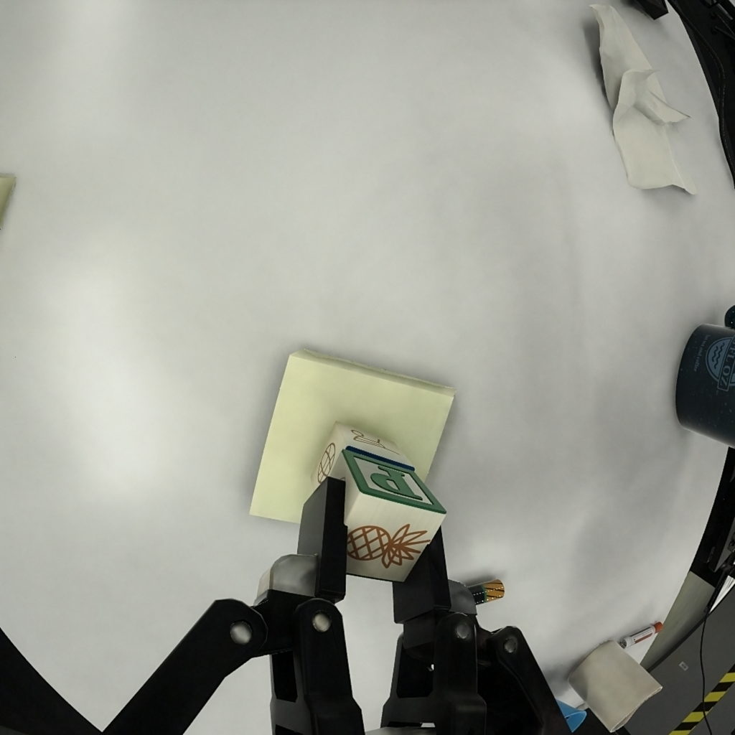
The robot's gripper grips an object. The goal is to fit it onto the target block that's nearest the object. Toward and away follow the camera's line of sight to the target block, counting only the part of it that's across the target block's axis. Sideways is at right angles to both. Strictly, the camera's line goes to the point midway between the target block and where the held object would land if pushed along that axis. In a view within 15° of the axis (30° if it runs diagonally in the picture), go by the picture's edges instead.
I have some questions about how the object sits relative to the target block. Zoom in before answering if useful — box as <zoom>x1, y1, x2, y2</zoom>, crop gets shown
<zoom>250, 340, 480, 570</zoom>
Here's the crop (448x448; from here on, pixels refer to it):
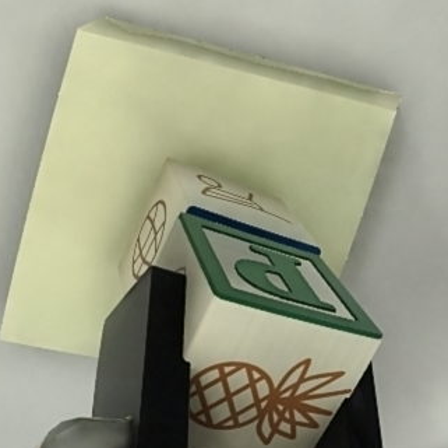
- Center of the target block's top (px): [227, 292]
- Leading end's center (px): [219, 301]
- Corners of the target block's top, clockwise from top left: [189, 204], [324, 248], [261, 368], [130, 334]
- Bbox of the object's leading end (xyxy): [116, 209, 320, 379]
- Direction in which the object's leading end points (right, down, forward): [-0.24, -0.19, 0.95]
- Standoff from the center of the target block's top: 6.4 mm
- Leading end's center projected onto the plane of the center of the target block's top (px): [212, 285]
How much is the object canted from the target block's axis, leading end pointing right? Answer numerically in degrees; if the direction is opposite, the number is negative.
0
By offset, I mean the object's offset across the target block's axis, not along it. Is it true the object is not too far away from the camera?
Yes
